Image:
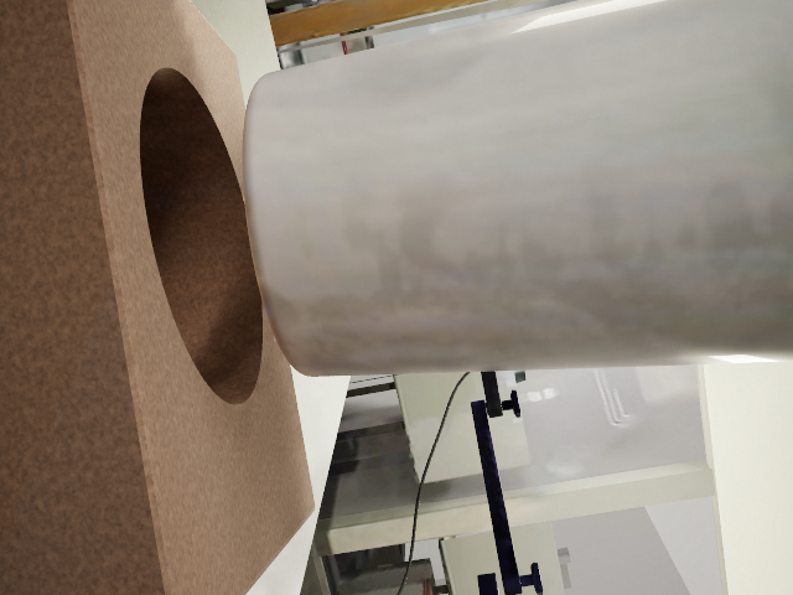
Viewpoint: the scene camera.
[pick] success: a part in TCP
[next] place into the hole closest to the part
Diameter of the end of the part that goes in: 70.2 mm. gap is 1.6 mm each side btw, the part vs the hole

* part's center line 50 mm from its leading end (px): [515, 198]
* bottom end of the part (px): [285, 228]

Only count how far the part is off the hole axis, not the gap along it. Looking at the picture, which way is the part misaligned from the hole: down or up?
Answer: Down
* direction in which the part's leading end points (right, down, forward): [-0.99, 0.12, 0.11]
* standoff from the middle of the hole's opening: 16.3 mm
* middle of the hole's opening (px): [212, 238]
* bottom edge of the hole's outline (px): [247, 399]
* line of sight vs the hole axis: 74 deg

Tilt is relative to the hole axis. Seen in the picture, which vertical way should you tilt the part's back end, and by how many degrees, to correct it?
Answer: Up, 4°
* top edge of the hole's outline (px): [174, 69]

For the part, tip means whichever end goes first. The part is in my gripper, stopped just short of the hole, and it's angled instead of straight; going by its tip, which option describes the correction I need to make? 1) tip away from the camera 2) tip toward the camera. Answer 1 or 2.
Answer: 2

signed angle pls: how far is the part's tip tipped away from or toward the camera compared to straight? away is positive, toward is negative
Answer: +2°
